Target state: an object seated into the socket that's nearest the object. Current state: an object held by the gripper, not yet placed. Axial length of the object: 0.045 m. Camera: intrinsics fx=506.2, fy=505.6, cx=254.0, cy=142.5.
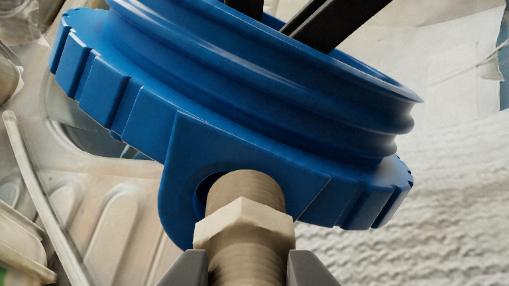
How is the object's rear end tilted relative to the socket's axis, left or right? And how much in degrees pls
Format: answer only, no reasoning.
1° left

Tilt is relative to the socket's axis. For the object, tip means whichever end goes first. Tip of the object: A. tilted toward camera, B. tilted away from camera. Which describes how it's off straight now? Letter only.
A

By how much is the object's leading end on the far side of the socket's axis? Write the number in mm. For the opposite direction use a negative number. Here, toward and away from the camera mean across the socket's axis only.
-7.7

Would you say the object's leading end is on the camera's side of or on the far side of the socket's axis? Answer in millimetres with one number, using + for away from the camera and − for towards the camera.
-7.7

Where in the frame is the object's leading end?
x=245, y=201

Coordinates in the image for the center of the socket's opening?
x=226, y=206

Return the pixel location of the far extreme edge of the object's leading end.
x=245, y=233

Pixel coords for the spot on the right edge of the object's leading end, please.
x=284, y=201

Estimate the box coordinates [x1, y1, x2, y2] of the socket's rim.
[183, 166, 268, 243]

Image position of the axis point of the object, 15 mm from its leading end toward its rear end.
x=246, y=257

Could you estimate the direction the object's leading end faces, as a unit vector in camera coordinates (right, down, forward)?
[-0.02, -0.44, 0.90]

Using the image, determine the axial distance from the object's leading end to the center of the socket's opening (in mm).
14.5

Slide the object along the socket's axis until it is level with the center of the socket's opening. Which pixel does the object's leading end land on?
x=243, y=170

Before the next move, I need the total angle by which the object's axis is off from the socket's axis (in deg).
8
